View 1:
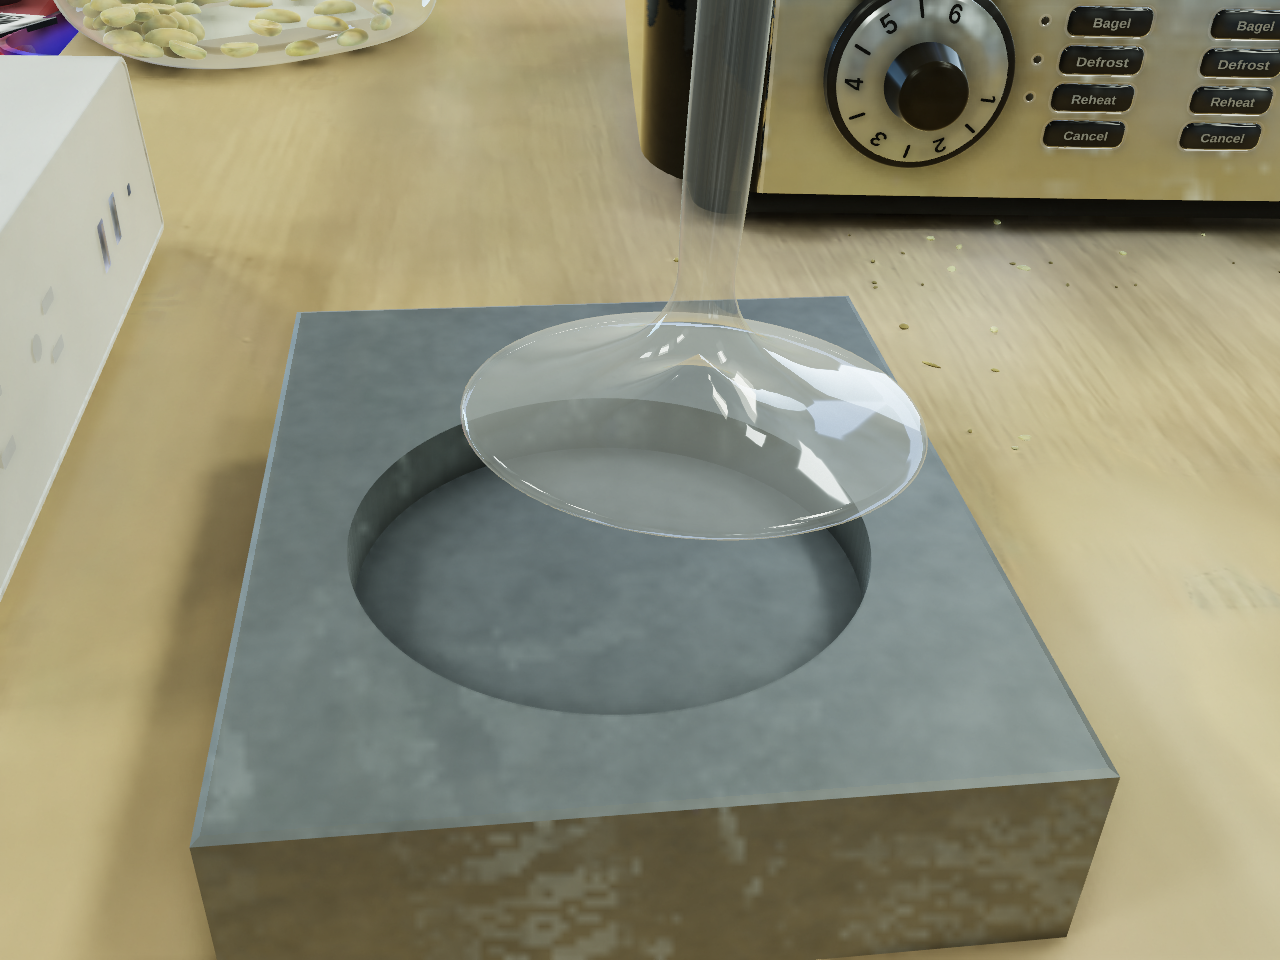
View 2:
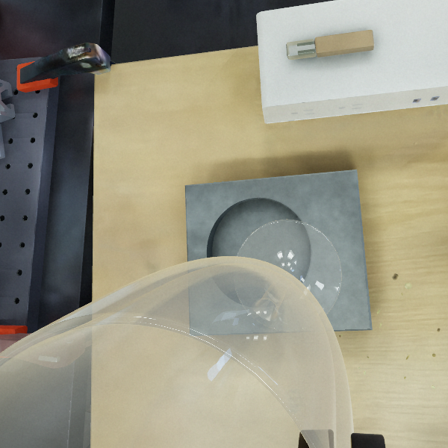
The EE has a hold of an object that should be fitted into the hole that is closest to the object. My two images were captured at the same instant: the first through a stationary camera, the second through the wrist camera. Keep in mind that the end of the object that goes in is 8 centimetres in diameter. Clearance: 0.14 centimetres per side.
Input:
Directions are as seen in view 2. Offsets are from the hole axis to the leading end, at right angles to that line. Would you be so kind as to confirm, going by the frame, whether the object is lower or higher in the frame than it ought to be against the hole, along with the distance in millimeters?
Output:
Lower, 14.8 mm
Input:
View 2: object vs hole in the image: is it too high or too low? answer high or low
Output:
low
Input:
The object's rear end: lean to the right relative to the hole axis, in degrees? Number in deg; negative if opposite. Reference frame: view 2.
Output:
+3
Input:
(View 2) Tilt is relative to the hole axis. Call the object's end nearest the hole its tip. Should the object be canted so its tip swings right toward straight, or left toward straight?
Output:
Right
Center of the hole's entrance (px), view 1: (610, 530)
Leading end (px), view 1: (693, 415)
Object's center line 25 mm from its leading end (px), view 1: (705, 280)
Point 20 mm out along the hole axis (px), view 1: (612, 424)
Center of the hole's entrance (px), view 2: (257, 251)
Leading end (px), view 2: (287, 274)
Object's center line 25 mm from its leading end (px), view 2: (282, 282)
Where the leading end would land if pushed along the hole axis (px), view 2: (288, 272)
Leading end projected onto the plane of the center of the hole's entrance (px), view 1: (691, 447)
